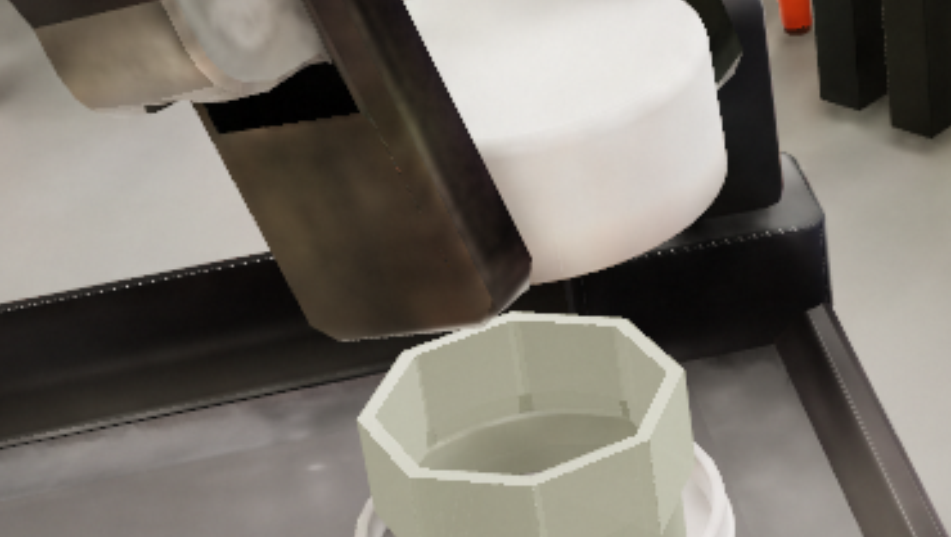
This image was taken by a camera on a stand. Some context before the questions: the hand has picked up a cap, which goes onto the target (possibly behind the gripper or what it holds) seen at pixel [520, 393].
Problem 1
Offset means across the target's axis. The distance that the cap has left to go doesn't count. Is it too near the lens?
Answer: No
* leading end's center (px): (534, 186)
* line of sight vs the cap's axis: 60.9°
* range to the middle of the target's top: 23.7 cm
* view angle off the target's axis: 57.7°
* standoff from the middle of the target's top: 15.4 mm
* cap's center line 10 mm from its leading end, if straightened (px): (519, 86)
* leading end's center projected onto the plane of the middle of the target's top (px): (556, 332)
